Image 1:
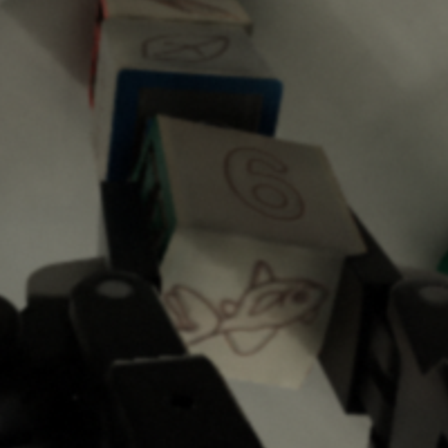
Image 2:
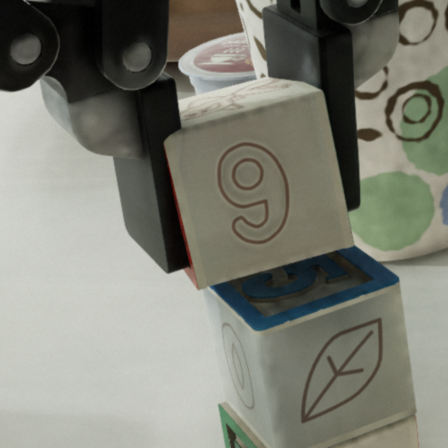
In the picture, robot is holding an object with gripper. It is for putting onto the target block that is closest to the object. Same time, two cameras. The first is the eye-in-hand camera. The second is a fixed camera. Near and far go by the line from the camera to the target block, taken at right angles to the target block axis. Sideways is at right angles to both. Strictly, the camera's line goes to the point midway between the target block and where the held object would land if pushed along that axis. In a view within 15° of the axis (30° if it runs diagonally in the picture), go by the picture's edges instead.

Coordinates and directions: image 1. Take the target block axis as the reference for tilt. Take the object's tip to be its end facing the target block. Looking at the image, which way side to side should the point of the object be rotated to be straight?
Left

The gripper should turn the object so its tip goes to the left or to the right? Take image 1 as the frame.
So the tip goes to the left.

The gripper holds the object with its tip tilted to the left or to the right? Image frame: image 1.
The tip is tilted to the right.

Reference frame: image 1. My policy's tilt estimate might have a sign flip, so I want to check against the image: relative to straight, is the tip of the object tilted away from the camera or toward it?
The tip is tilted toward the camera.

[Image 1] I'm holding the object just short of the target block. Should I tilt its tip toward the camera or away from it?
Away from the camera.

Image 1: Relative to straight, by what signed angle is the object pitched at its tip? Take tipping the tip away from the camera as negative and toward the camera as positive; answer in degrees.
+8°

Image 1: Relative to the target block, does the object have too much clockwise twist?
Yes.

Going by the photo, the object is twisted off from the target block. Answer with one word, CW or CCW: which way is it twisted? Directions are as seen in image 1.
CW

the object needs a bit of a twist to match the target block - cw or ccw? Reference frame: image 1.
ccw

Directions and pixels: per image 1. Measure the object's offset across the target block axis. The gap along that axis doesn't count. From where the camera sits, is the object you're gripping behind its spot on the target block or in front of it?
Behind

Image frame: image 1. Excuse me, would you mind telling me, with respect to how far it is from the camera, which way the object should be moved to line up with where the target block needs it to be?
Nearer the camera

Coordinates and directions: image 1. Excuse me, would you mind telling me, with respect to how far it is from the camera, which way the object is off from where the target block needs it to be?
Too far from the camera

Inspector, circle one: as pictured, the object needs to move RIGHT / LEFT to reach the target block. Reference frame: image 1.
Left

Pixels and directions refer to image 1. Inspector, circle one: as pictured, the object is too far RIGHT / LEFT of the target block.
Right

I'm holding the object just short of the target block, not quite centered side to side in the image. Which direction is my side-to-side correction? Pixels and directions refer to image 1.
Leftward.

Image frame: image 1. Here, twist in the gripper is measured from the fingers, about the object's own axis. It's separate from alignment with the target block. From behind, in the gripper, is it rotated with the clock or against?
with

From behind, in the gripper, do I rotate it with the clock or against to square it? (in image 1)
against
